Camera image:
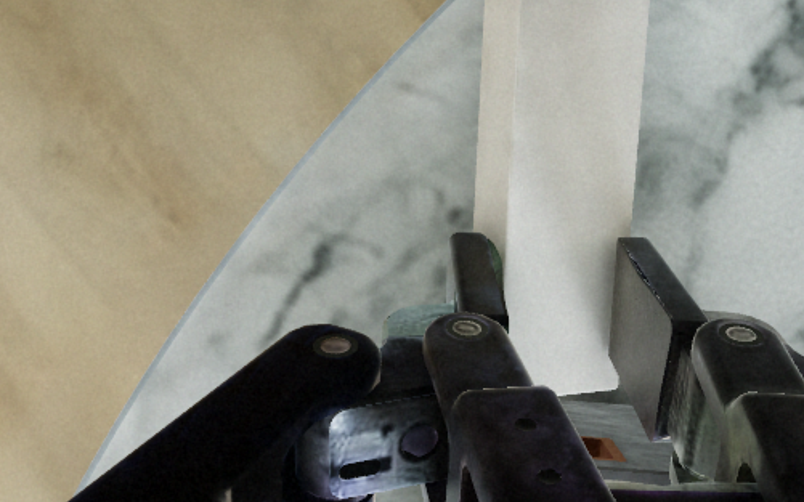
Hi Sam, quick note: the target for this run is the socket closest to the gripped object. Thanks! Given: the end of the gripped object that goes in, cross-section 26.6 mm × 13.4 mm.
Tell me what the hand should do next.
Tilt the gripped object's rear end 6 degrees away from the camera, pivoting on its leading end. Roll it 25 degrees clockwise, as seen from its rear end. Shift the gripped object 0.5 mm right and 7.0 mm away from the camera. Then slide it straight in.

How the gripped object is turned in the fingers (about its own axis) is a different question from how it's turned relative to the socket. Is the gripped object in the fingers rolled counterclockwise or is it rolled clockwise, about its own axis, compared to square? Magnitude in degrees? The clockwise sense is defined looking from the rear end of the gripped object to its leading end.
counterclockwise, 21 degrees

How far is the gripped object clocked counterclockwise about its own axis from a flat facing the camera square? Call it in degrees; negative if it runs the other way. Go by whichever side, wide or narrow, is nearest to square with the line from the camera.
+32
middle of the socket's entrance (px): [539, 443]
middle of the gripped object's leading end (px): [541, 385]
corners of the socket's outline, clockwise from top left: [470, 428], [600, 439], [614, 459], [473, 447]
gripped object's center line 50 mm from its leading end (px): [558, 123]
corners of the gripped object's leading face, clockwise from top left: [464, 381], [580, 370], [619, 390], [497, 403]
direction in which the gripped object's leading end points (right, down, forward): [-0.04, 0.98, 0.17]
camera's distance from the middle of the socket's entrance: 18.6 cm
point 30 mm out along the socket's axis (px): [551, 295]
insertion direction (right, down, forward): [-0.07, 0.99, 0.07]
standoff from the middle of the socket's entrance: 13.1 mm
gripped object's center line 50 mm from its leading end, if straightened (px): [563, 125]
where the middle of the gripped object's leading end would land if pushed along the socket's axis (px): [535, 452]
